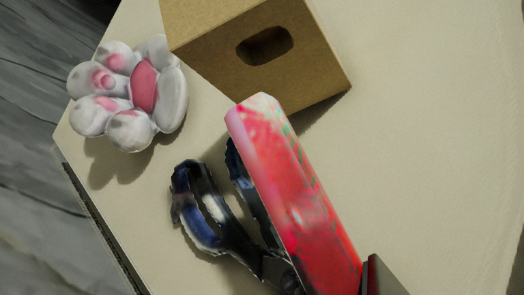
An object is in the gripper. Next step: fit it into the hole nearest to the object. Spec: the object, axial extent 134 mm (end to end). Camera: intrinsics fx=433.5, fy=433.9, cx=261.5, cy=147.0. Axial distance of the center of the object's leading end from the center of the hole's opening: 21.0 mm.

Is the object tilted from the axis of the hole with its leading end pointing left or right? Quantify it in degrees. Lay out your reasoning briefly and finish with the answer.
Leading end at (247, 102)
50 mm back along its center line: (304, 217)
If it were straight, that would be at (281, 223)
The difference has a component of 23.5 px right
At about 2.78 px/mm, that's 23.5 / 2.78 = 8.5 mm
Its tail end leans asin(8.5 / 50) = 10° that way, so its leading end points left
So: Left, 10°
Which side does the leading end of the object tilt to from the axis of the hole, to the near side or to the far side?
Near side
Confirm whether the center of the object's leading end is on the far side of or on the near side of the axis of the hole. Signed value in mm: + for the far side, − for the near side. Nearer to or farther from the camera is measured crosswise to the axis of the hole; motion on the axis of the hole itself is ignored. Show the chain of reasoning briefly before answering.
Leading end at (247, 102), hole at (265, 47)
Gap along the axis ≈ 21.0 mm
Pushed straight in, it lands at (235, 60)
Its miss has a component of 3.1 px to the far side
Scale that way ≈ 1.43 px/mm
Offset = 3.1 / 1.43 = 2.2 mm
So: +2.2
